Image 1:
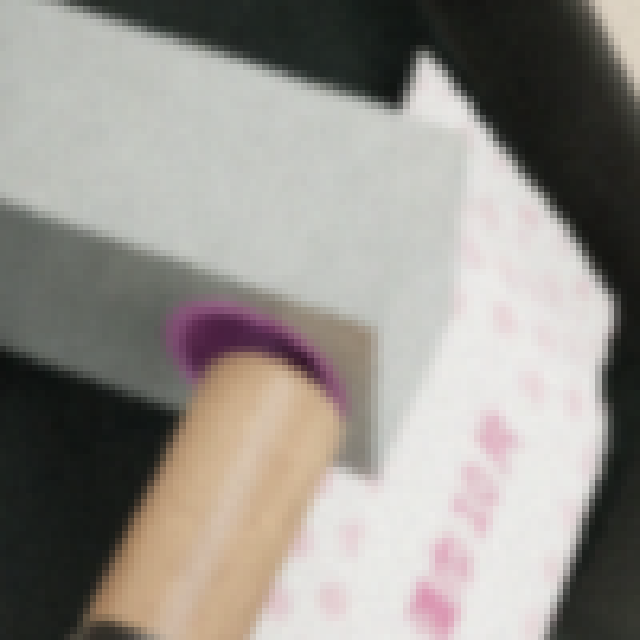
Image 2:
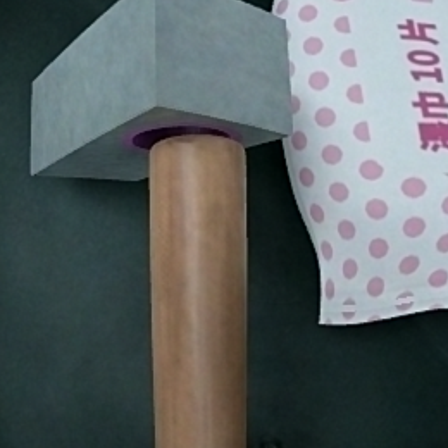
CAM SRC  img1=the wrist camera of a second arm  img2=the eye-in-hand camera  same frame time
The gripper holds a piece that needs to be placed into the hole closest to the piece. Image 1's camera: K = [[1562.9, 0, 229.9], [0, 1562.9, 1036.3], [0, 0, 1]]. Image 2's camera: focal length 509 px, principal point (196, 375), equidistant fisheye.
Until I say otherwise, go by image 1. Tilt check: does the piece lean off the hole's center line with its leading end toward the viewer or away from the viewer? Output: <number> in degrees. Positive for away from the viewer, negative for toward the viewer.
1

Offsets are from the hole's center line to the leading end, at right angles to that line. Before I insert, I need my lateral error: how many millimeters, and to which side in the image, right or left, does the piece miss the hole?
5.1 mm, right

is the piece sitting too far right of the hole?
yes

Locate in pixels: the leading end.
(277, 399)

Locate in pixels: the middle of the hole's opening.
(255, 372)

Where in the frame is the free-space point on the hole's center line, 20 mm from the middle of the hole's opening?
(206, 474)

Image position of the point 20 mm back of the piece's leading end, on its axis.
(229, 501)

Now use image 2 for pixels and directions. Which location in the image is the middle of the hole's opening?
(181, 140)

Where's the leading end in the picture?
(197, 145)

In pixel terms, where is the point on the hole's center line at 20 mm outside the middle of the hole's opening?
(182, 211)

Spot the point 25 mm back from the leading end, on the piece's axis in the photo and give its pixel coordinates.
(198, 237)

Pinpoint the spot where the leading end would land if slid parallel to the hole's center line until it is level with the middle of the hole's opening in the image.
(197, 137)

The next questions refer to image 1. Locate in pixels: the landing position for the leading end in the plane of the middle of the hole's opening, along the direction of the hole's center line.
(283, 387)
